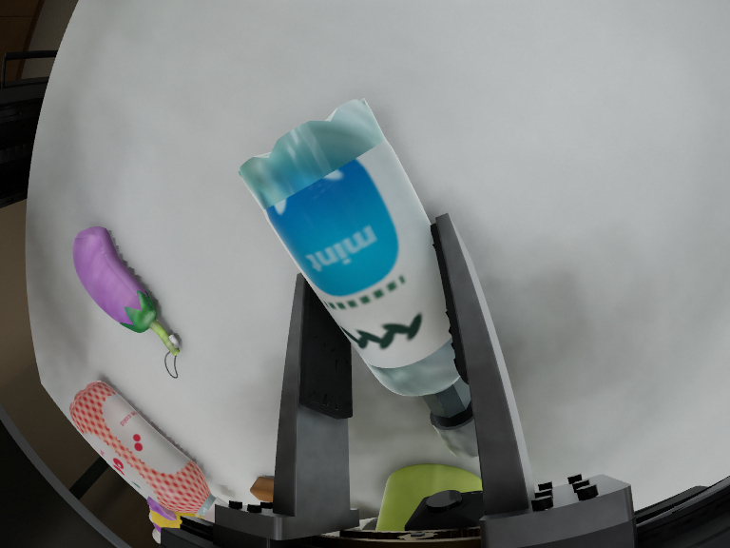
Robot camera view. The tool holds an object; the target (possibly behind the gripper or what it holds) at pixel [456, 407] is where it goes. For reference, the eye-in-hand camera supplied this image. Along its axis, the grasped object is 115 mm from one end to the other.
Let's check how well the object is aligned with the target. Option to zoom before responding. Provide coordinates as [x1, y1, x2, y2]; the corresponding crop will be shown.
[320, 230, 570, 480]
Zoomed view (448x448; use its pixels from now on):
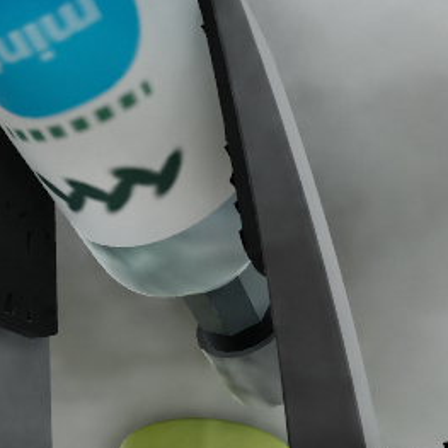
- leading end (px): [233, 301]
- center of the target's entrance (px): [243, 317]
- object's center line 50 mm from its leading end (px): [145, 144]
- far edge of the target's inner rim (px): [230, 293]
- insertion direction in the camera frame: [0.50, 0.83, 0.24]
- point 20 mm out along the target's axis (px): [210, 259]
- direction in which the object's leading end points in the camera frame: [0.47, 0.80, 0.38]
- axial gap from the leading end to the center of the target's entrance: 4.6 mm
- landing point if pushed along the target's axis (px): [240, 314]
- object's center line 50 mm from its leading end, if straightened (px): [135, 130]

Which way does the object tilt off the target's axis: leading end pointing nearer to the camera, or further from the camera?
further

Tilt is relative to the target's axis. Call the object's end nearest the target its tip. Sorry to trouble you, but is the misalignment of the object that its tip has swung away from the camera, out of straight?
Yes

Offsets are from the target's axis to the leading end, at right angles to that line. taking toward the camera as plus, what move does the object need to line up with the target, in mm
+1.5 mm

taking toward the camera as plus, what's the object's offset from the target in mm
-1.5 mm

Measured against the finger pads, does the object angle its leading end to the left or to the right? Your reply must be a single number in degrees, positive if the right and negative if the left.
0
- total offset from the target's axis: 1.6 mm
